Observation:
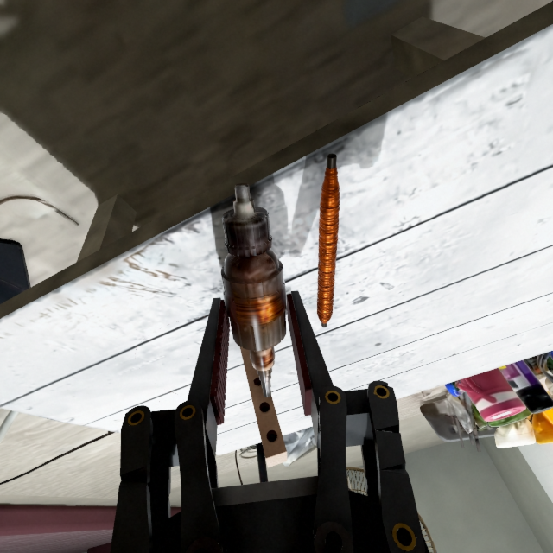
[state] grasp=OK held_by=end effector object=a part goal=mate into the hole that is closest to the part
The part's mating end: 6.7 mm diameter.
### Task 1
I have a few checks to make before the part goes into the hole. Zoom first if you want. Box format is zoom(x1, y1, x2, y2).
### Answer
zoom(220, 350, 320, 450)
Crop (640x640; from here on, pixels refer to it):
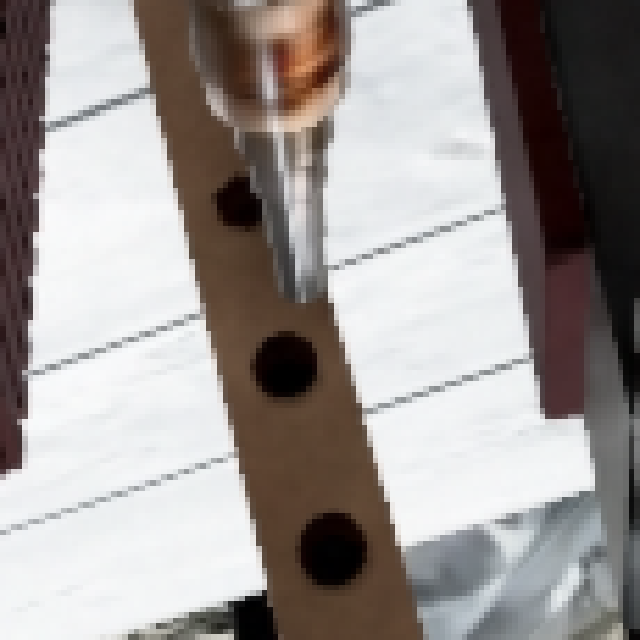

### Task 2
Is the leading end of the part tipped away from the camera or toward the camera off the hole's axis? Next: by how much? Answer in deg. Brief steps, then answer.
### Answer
If it were straight, the part would be seen about 21° from end-on
It's seen about 39° from end-on
Its back end leans 39 - 21 = 18° away from the camera, so its leading end points toward the camera
Answer: Toward, 18°

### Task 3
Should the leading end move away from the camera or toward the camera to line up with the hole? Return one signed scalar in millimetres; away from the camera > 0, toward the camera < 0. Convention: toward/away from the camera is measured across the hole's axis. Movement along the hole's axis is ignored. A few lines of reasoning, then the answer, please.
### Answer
Leading end at [303, 285], hole at [285, 365]
Gap along the axis ≈ 14.4 mm
Pushed straight in, it lands at [309, 330]
Its miss has a component of 29.5 px away from the camera
Scale that way ≈ 8.63 px/mm
Offset = 29.5 / 8.63 = 3.4 mm
Answer: -3.4
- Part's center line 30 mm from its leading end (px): [279, 96]
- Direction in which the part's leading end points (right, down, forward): [0.07, 0.86, 0.50]
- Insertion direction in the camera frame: [0.03, 0.67, 0.75]
